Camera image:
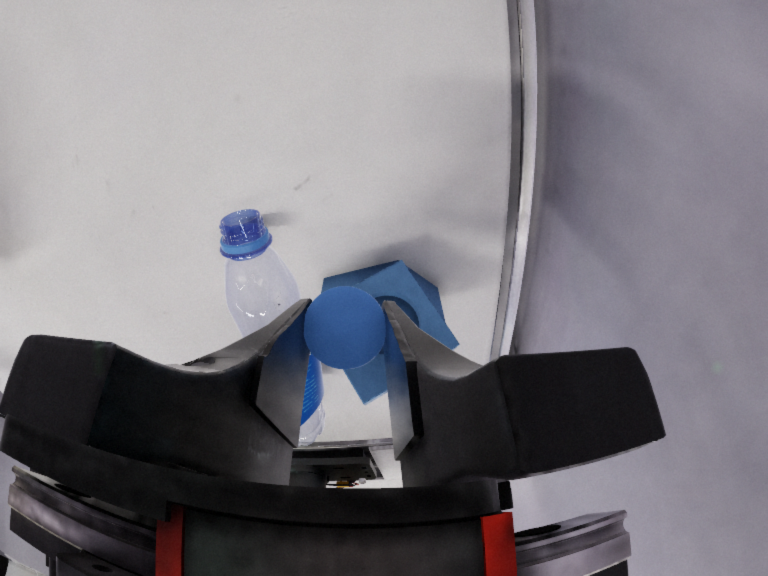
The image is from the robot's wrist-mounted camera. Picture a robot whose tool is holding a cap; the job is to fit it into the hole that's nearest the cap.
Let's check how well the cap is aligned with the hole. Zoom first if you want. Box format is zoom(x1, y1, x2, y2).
zoom(240, 260, 460, 480)
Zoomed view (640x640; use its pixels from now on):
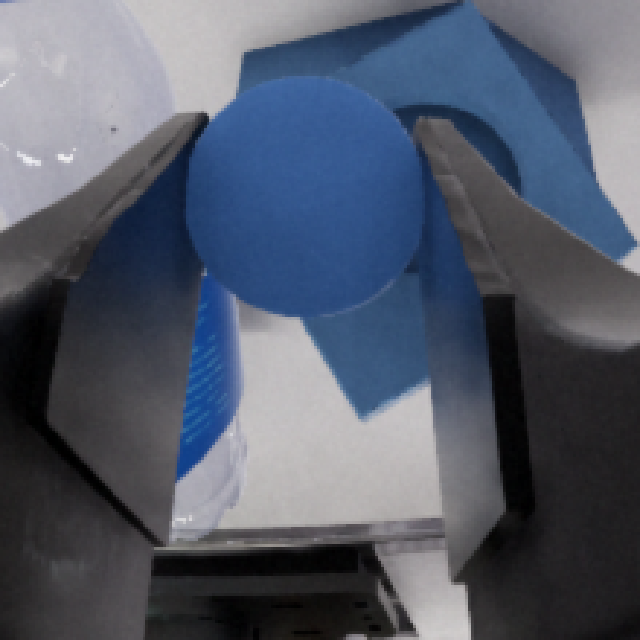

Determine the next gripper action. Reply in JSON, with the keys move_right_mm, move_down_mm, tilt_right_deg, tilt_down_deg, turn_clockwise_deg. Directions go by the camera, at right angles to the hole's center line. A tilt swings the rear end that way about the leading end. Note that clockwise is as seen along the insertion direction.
{"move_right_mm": 17.9, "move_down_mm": -16.0, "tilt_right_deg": 0, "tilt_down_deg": -11, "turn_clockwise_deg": 0}
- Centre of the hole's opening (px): (429, 180)
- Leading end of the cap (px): (311, 201)
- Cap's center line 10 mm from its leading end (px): (303, 196)
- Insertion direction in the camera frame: [-0.02, 0.37, 0.93]
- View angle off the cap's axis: 7 deg
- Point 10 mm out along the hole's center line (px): (431, 164)
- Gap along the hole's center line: 44.5 mm
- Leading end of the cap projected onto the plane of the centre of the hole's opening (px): (332, 262)
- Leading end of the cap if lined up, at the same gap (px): (437, 96)
